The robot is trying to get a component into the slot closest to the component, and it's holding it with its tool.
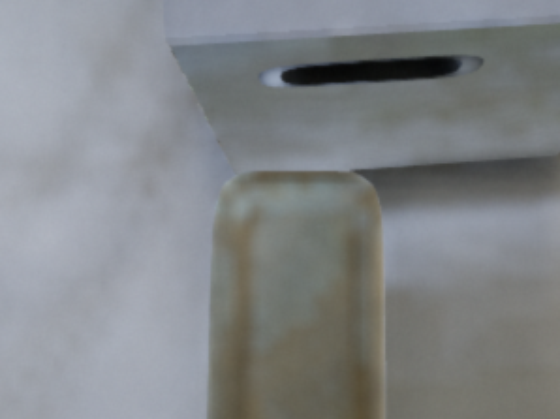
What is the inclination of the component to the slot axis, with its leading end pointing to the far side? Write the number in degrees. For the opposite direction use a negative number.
0
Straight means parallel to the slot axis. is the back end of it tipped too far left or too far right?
left
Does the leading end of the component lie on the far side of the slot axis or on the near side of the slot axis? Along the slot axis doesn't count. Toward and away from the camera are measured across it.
near side
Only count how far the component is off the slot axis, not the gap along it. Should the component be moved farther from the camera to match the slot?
Yes
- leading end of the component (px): [299, 171]
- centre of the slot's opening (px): [371, 71]
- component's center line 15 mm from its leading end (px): [296, 348]
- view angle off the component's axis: 82 degrees
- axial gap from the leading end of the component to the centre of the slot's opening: 10 mm
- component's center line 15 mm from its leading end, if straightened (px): [311, 347]
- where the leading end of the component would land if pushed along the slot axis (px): [291, 58]
